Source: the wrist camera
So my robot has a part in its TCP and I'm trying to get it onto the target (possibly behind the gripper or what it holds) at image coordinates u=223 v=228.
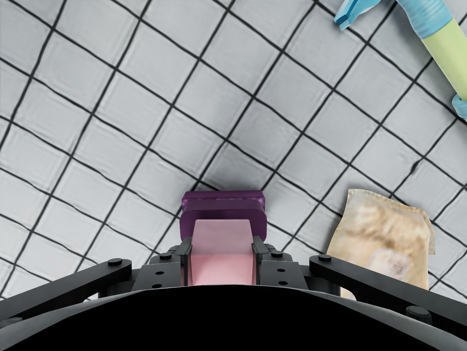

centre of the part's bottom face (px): [222, 240]
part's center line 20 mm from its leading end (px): [222, 262]
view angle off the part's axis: 37 degrees
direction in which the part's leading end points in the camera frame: [-0.04, -0.37, 0.93]
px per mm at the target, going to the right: 1.5
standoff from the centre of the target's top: 12.9 mm
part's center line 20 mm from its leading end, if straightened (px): [221, 258]
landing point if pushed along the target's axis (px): [222, 231]
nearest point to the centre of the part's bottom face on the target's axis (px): [223, 238]

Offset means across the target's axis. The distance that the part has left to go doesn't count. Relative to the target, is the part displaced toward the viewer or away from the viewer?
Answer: Away from the viewer

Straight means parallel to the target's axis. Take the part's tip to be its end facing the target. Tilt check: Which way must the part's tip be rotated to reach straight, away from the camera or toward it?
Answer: The tip must be rotated 8° away from the camera.

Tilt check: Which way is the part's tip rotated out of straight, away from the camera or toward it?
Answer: The tip is rotated 8° toward the camera.

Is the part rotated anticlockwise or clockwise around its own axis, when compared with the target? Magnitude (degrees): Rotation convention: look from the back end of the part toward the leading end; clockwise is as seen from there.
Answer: clockwise, 1 degree
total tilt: 8 degrees
